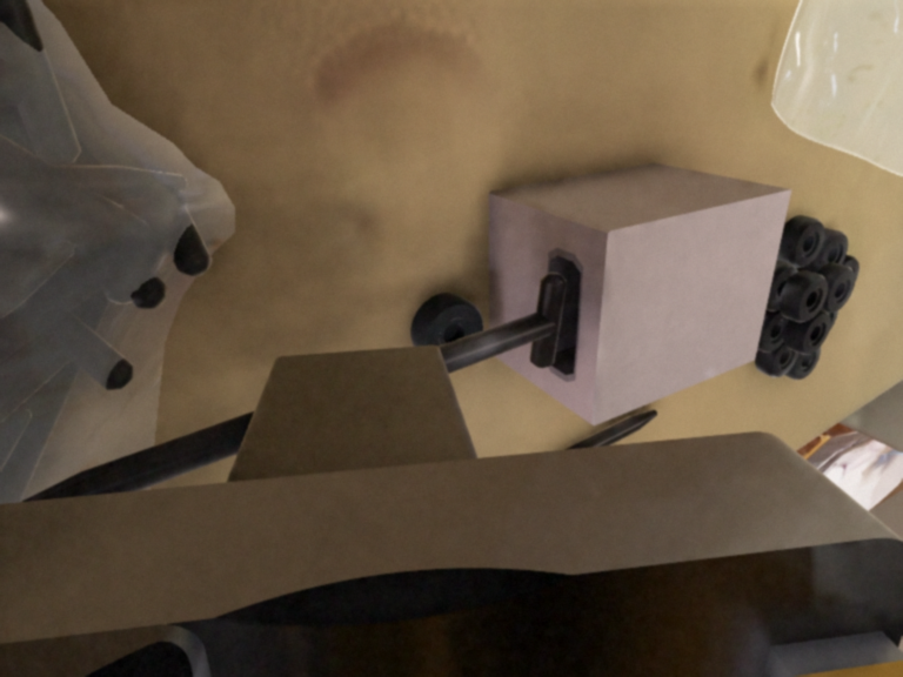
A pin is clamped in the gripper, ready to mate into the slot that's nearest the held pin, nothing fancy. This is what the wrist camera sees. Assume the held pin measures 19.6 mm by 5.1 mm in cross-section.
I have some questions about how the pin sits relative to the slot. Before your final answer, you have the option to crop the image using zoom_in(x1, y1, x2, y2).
zoom_in(370, 210, 620, 460)
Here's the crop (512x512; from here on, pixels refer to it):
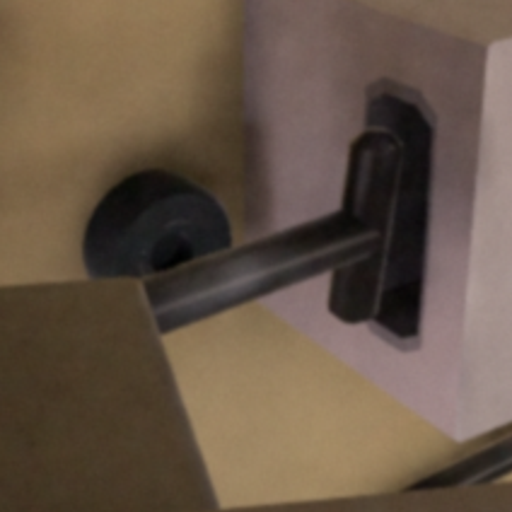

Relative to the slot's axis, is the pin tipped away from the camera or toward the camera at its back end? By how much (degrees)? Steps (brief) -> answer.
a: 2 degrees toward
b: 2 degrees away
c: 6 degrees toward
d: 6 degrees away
If it were straight, the pin would be seen about 54° from end-on
It's seen about 48° from end-on
Its back end leans 54 - 48 = 6° toward the camera, so its leading end points away from the camera
Answer: c

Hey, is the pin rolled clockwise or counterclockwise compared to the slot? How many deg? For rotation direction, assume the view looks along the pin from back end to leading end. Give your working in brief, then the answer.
Across its leading end, its midline runs from x=367, y=311 to x=396, y=126
Matched to the slot, that would run from x=375, y=315 to x=388, y=123
So it's rolled about 6° clockwise
Answer: clockwise, 6 degrees

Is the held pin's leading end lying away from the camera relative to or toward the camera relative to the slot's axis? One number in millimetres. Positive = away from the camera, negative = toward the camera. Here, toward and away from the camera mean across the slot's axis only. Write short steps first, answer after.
Leading end at x=381, y=222, slot at x=393, y=219
Gap along the axis ≈ 1.1 mm
Pushed straight in, it lands at x=391, y=219
Its miss has a component of 2.5 px away from the camera
Scale that way ≈ 6.46 px/mm
Offset = 2.5 / 6.46 = 0.4 mm
Answer: 0.4

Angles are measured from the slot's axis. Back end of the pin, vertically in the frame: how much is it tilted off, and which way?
3°, down

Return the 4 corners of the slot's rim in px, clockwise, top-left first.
x=368, y=85, x=434, y=113, x=418, y=349, x=358, y=310

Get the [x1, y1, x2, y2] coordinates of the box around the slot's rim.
[358, 85, 434, 349]

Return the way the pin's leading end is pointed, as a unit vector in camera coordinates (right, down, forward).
[0.80, -0.27, 0.54]

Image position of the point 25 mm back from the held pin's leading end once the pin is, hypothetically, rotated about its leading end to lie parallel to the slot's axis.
x=148, y=292
